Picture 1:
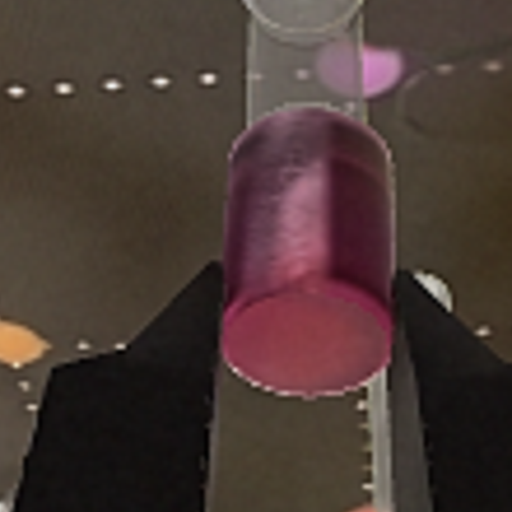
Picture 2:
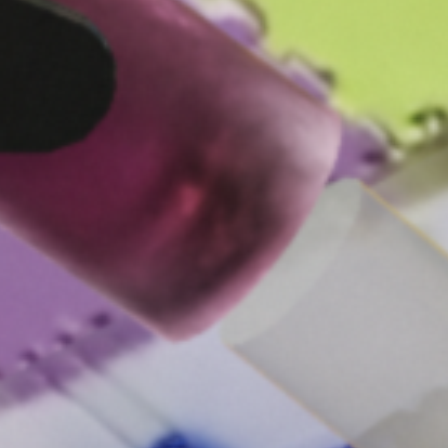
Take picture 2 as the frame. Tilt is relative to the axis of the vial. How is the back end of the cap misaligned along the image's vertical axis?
Tilted down
